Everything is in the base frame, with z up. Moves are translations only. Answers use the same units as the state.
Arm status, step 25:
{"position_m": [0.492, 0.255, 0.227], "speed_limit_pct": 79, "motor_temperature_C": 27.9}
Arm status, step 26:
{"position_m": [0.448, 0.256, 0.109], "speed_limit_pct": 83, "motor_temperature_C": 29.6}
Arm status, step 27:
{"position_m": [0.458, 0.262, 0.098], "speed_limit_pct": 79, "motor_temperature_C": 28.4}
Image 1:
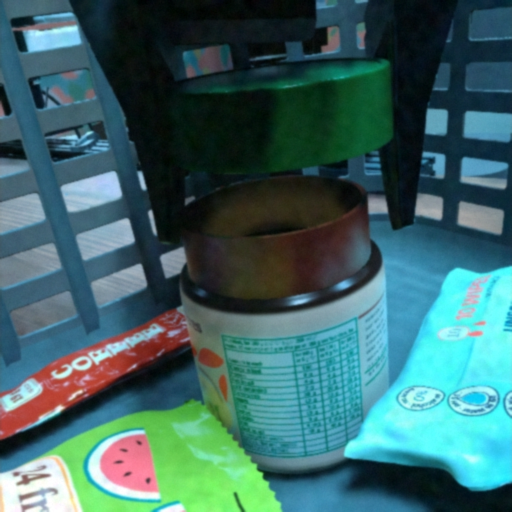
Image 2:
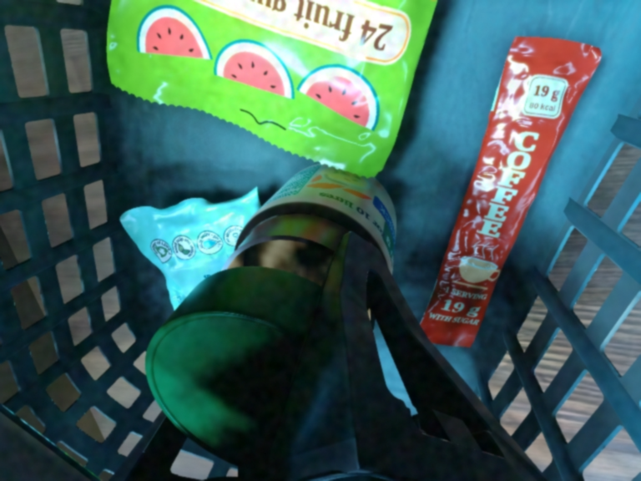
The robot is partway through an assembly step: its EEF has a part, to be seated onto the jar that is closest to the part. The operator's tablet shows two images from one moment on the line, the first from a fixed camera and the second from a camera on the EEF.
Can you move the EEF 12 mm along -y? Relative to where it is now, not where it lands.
[0.000, -0.012, 0.000]

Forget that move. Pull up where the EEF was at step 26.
[0.448, 0.256, 0.109]
